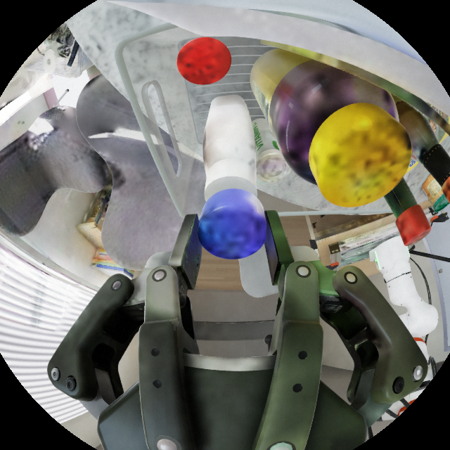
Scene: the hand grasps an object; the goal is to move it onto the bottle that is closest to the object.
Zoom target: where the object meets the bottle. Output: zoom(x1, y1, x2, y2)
zoom(190, 160, 300, 270)
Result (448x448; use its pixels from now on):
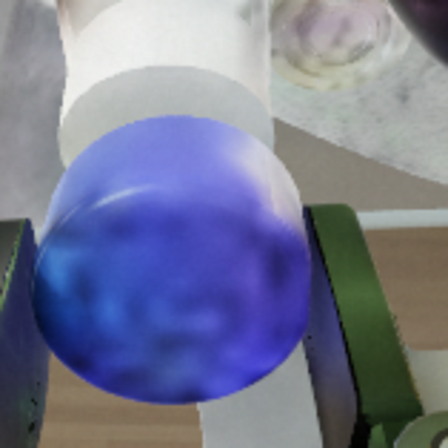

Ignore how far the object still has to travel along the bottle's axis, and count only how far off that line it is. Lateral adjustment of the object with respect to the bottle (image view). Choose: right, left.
Left

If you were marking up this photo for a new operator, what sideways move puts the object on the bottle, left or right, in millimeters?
Left, 0.8 mm

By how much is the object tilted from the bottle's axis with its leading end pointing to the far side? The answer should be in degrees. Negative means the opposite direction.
18

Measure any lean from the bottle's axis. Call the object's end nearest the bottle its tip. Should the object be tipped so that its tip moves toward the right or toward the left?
Its tip should move toward the left.

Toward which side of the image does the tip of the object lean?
Right
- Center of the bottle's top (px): [167, 149]
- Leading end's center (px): [175, 233]
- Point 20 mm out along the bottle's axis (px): [170, 253]
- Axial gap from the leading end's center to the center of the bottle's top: 16.3 mm
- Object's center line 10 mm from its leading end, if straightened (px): [176, 292]
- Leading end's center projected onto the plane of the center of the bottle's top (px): [172, 150]
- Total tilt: 18 deg
